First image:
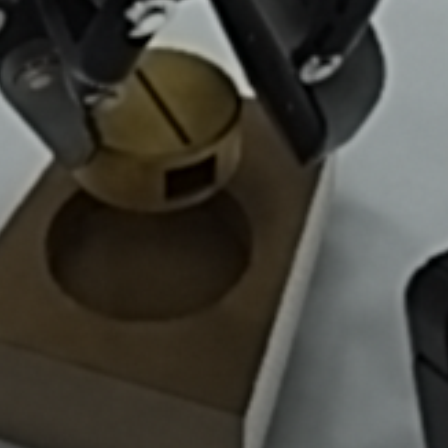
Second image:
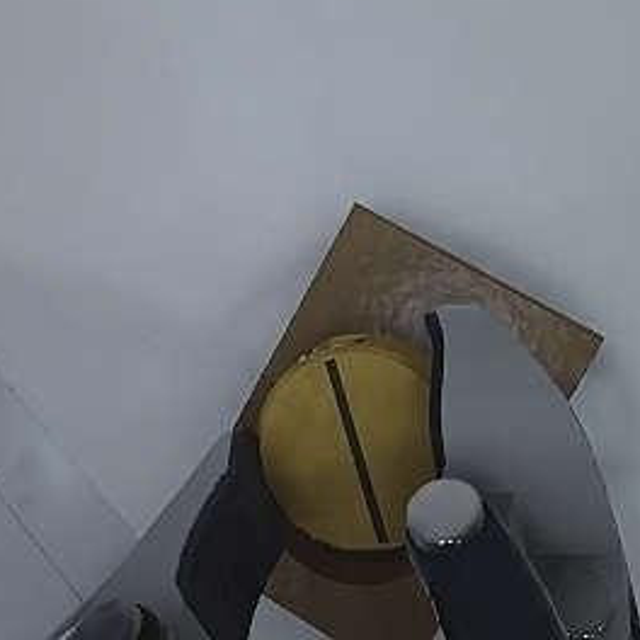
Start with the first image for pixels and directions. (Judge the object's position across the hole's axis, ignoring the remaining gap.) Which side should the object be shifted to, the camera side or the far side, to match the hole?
The camera side, 17.9 mm.
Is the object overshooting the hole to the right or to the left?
right
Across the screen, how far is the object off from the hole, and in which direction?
1.0 mm to the right
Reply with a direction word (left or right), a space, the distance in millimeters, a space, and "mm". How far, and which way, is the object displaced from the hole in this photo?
right 1.0 mm
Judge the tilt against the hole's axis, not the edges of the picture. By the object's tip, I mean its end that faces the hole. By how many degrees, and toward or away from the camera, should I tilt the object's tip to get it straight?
3 degrees, toward the camera.
